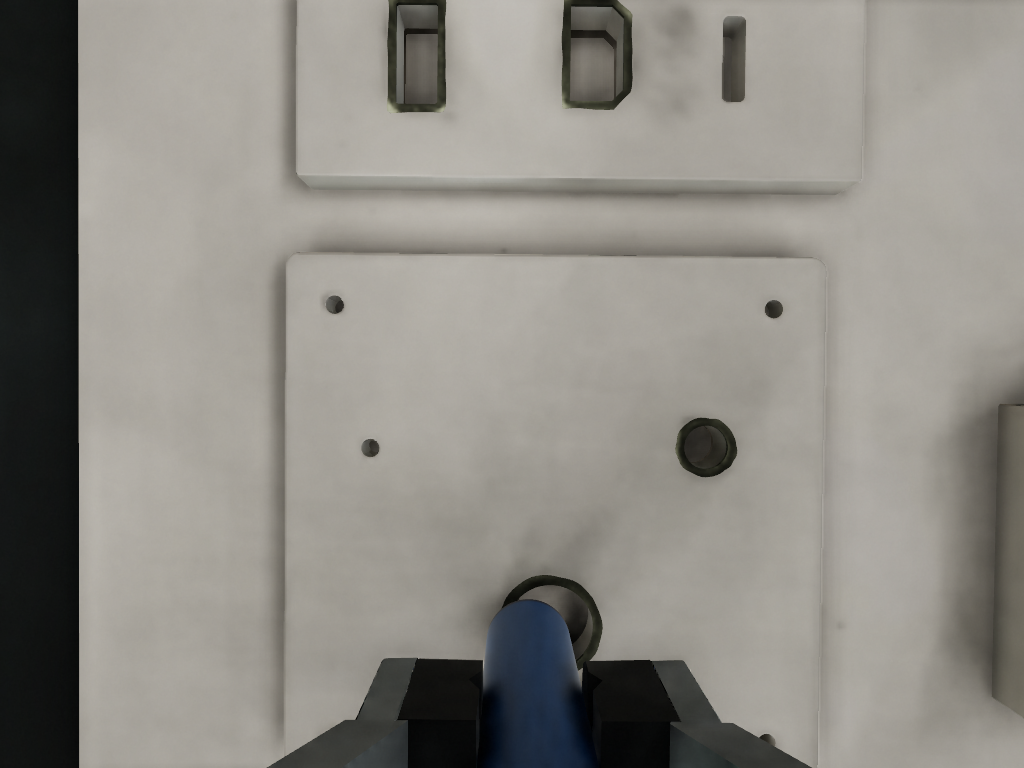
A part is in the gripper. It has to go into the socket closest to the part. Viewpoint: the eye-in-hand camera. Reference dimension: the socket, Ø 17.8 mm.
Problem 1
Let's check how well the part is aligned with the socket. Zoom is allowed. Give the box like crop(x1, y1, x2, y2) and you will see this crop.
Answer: crop(380, 488, 660, 768)
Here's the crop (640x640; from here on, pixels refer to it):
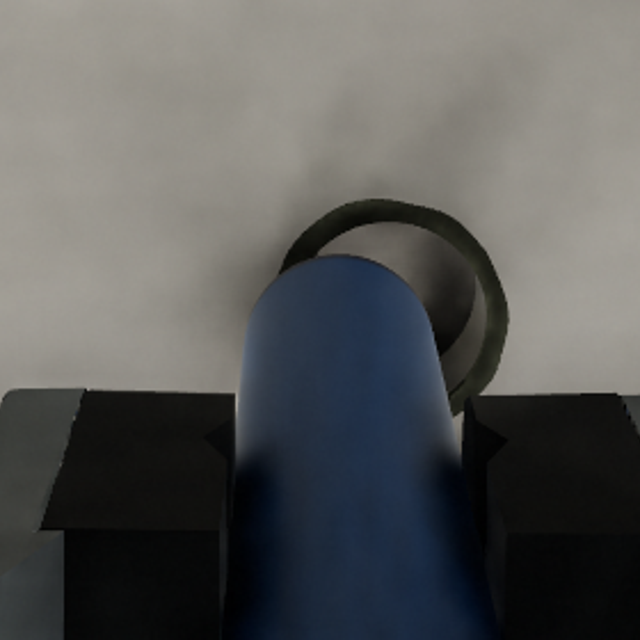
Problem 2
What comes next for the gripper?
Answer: Shift the part 4.6 mm to the right and 1.9 mm away from the viewer. Then slide it straight in.
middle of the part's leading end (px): x=338, y=346
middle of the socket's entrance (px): x=388, y=320
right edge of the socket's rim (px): x=487, y=309
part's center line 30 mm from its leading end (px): x=354, y=574
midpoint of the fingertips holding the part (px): x=347, y=486
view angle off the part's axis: 25°
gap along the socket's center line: 7.9 mm
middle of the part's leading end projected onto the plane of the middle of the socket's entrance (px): x=335, y=305
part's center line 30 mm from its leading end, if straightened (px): x=353, y=578
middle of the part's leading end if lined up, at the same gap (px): x=395, y=362
